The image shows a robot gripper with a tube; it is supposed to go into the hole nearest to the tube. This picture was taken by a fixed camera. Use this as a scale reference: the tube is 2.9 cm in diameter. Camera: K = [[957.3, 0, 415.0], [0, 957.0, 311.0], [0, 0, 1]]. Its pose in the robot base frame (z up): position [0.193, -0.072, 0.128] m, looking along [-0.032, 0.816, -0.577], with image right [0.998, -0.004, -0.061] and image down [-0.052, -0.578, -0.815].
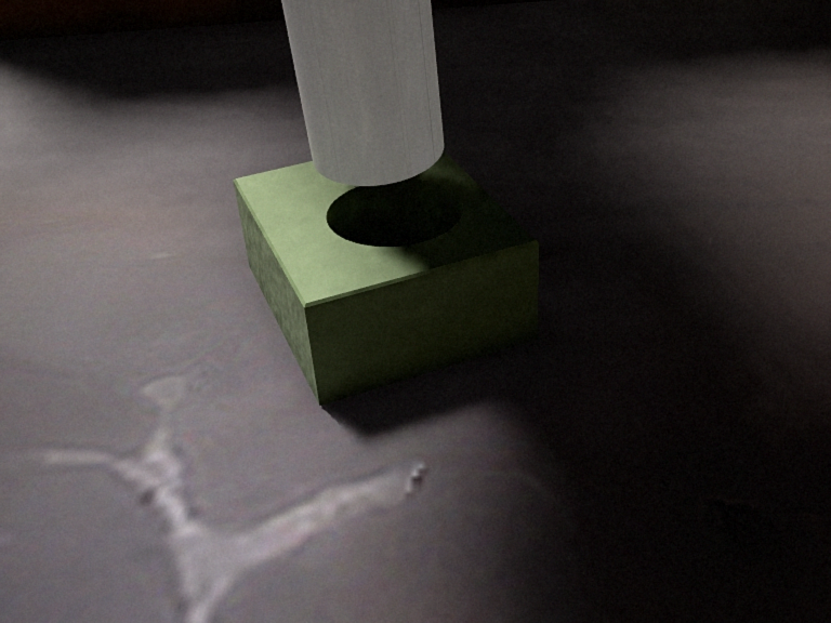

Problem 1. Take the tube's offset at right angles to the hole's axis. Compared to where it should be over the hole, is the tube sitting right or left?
left
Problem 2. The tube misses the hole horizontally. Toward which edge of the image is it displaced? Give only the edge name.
left
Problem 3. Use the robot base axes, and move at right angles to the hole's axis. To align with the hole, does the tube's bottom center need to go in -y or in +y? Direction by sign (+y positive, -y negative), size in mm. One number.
-8
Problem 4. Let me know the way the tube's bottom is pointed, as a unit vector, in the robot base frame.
[0.04, 0.07, -1.00]
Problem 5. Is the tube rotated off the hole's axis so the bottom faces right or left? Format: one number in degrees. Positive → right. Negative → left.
3
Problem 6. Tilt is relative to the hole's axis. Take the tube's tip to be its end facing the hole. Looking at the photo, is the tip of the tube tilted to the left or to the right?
To the right.
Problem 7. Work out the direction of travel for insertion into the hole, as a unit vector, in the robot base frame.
[0.00, 0.00, -1.00]
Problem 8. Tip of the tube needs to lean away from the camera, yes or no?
No
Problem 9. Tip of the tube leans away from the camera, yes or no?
Yes
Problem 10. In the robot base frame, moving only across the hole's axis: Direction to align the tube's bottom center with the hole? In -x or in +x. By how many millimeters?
+x, 3 mm
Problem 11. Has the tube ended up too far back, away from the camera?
Yes
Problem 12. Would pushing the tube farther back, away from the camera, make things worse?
Yes
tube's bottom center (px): (378, 150)
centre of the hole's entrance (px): (394, 210)
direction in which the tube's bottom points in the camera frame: [0.10, 0.77, 0.63]
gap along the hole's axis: 11 mm
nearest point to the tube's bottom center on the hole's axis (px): (391, 167)
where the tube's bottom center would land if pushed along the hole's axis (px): (382, 193)
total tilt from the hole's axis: 4°
